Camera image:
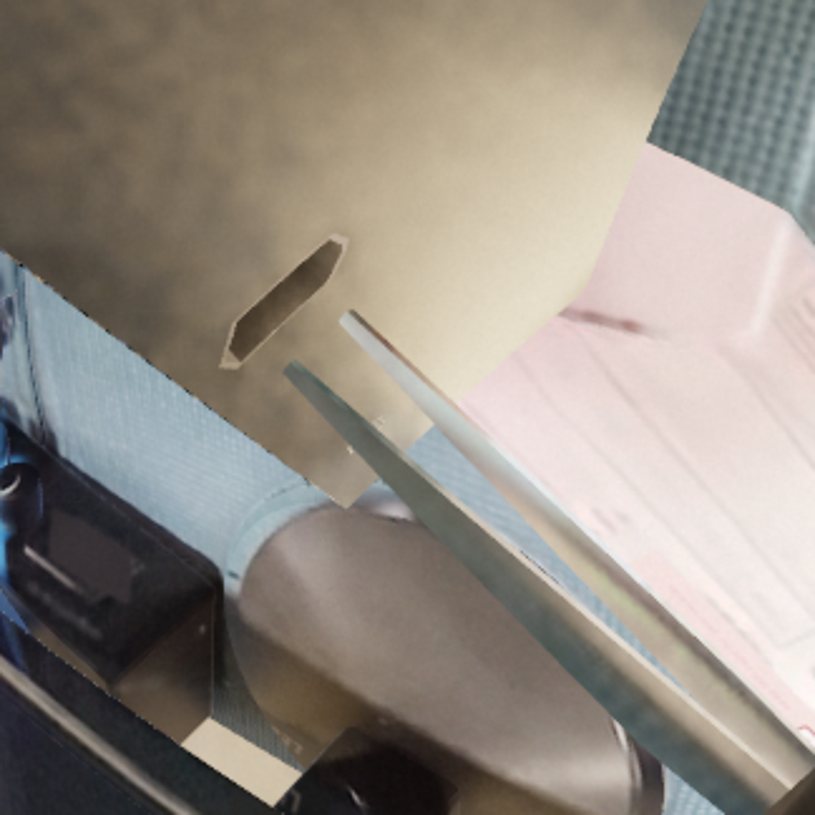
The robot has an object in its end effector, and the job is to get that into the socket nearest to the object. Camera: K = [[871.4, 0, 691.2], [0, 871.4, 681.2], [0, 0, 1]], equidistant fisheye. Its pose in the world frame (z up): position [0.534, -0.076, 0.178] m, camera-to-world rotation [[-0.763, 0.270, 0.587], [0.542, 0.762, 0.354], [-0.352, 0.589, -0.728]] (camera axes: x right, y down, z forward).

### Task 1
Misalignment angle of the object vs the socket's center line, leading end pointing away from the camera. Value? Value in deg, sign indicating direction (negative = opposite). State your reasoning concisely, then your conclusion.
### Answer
Leading end at [315, 338]
50 mm back along its center line: [680, 685]
If it were straight, that would be at [672, 704]
The difference has a component of 6.4 px further from the camera
At about 2.36 px/mm, that's 6.4 / 2.36 = 2.7 mm
Its back end leans asin(2.7 / 50) = 3° that way, so its leading end points nearer to the camera
So: -3

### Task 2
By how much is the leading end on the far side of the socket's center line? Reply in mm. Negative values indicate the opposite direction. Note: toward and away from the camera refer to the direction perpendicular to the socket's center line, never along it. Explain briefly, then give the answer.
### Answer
Leading end at [315, 338], socket at [282, 302]
Gap along the axis ≈ 5.3 mm
Pushed straight in, it lands at [281, 304]
Its miss has a component of 1.2 px further from the camera
Scale that way ≈ 3.81 px/mm
Offset = 1.2 / 3.81 = 0.3 mm
So: 0.3

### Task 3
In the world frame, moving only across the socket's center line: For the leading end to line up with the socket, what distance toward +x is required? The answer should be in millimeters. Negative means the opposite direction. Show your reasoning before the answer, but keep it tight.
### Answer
Move to the right ≈ 0.2 mm, along [-0.71, -0.14, -0.69]
Move further from the camera ≈ -0.3 mm, along [0.67, 0.13, -0.73]
x: 0.2 × -0.71 + -0.3 × 0.67 = -0.3 mm
So: -0.3

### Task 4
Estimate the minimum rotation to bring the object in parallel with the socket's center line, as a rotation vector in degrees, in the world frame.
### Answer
[4, 1, 1]

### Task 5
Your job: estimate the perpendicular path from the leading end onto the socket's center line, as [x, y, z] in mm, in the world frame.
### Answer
[-0.3, -0.1, 0.1]
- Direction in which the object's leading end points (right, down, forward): [-0.69, -0.66, -0.29]
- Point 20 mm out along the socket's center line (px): [416, 441]
